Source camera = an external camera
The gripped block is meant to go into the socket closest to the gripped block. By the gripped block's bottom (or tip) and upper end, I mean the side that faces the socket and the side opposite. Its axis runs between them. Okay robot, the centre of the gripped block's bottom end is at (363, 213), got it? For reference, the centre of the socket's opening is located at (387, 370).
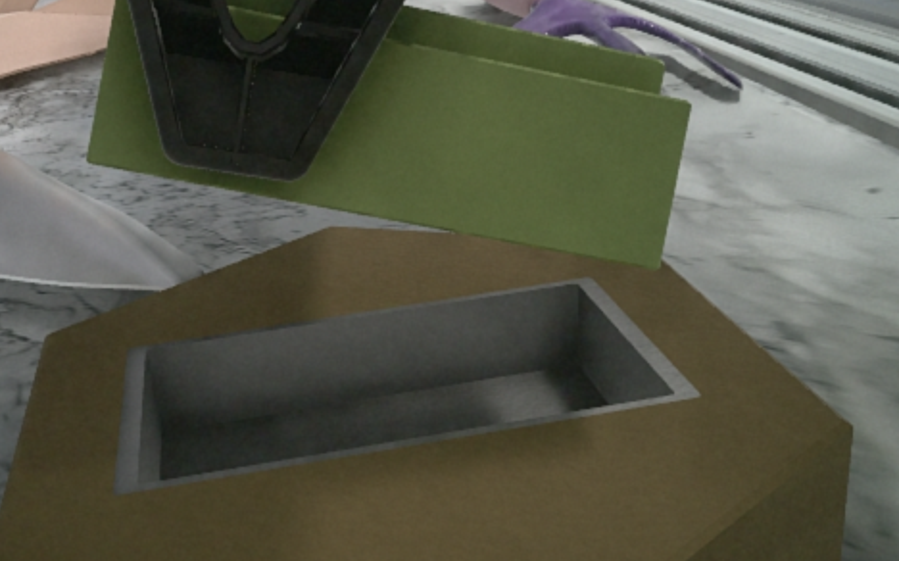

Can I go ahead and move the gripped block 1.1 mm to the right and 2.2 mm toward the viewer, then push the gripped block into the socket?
No. That move goes the wrong way. Tilt the gripped block's upper end 16° to the left and 20° toward the viewer, pivoting on its bottom. Roll it 4° anticlockwise, as seen from its upper end. Move the gripped block 1.1 mm to the right and 2.2 mm away from the viewer. Then guide it straight in.
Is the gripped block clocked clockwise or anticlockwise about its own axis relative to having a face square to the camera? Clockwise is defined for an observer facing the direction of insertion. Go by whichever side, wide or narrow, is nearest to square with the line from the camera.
Anticlockwise
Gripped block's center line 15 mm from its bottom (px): (386, 92)
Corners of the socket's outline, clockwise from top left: (145, 350), (577, 283), (676, 394), (137, 484)
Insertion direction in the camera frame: [0.10, 0.93, 0.36]
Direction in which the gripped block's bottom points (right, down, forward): [-0.19, 0.98, 0.03]
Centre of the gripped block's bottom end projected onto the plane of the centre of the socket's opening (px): (379, 379)
